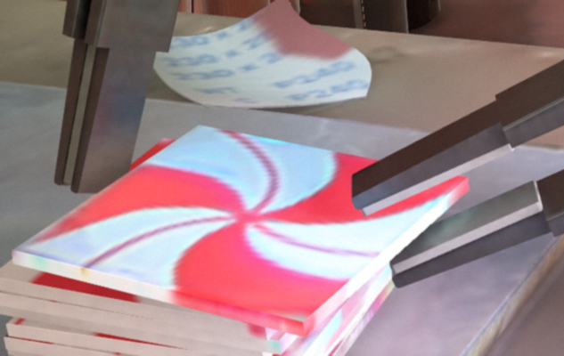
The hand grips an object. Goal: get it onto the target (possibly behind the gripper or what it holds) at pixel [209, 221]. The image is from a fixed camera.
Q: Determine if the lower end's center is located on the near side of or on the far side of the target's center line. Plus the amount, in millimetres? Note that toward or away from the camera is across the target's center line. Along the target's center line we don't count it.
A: 26 mm to the near side

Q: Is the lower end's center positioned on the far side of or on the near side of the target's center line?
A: near side

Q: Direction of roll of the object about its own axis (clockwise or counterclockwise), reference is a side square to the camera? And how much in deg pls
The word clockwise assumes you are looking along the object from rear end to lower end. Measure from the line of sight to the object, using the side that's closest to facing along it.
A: 34 degrees clockwise

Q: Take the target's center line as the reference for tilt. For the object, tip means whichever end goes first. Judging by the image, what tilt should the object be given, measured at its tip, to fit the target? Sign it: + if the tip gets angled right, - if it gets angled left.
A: 4°

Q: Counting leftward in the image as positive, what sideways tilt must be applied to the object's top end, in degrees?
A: 4°

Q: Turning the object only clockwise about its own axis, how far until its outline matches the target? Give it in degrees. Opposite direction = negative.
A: -1

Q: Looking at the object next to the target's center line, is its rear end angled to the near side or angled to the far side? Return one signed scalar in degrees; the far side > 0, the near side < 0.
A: 1
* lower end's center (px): (246, 226)
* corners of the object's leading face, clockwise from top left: (13, 263), (199, 136), (468, 190), (304, 337)
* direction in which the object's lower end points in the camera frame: [0.06, 0.90, 0.43]
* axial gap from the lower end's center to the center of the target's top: 10 mm
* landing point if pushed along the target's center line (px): (250, 254)
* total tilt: 4 degrees
